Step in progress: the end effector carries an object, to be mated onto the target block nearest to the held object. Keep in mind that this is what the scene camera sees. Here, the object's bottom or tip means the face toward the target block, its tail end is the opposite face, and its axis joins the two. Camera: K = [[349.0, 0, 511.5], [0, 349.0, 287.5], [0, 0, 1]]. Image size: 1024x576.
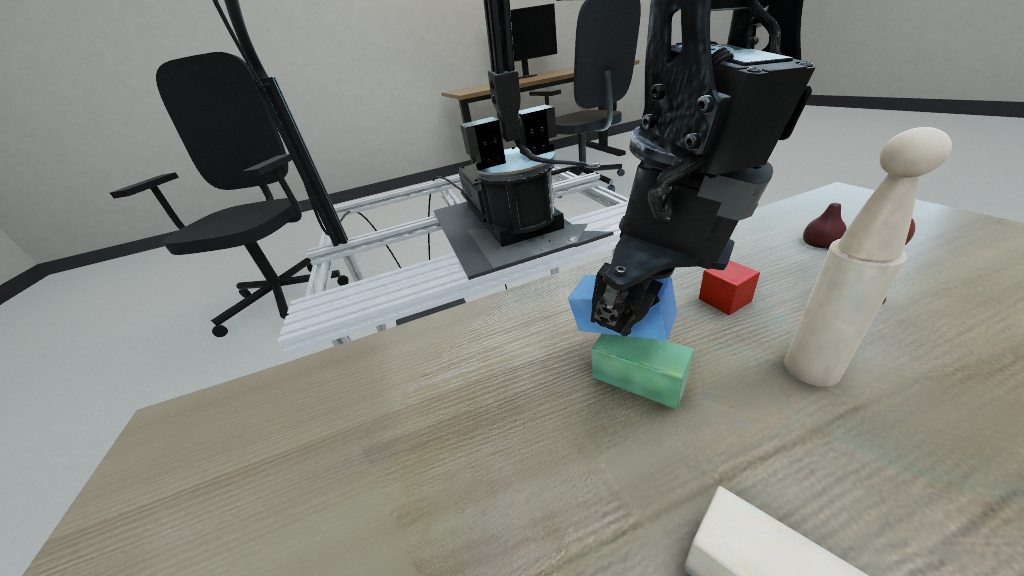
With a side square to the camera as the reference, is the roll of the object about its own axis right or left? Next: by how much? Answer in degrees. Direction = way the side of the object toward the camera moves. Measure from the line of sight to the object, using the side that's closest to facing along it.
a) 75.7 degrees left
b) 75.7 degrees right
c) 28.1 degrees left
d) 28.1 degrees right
c
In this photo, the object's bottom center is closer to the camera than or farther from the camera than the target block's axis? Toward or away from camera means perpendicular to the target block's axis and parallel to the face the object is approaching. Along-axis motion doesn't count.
Farther
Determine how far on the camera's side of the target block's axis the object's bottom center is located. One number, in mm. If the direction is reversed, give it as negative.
-7.7
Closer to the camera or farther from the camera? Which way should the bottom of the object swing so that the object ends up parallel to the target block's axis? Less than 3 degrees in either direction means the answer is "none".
none
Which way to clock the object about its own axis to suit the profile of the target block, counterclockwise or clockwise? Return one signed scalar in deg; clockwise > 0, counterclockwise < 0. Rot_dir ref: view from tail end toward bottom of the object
1.2
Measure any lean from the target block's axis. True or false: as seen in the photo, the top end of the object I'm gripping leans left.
True
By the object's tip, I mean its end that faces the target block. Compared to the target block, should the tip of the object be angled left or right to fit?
Left.
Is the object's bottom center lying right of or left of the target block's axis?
Left
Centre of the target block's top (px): [641, 347]
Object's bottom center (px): [626, 322]
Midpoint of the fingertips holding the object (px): [621, 311]
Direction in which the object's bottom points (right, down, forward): [0.35, 0.82, 0.46]
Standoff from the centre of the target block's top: 14.0 mm
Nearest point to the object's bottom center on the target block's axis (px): [642, 332]
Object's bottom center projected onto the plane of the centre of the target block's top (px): [625, 338]
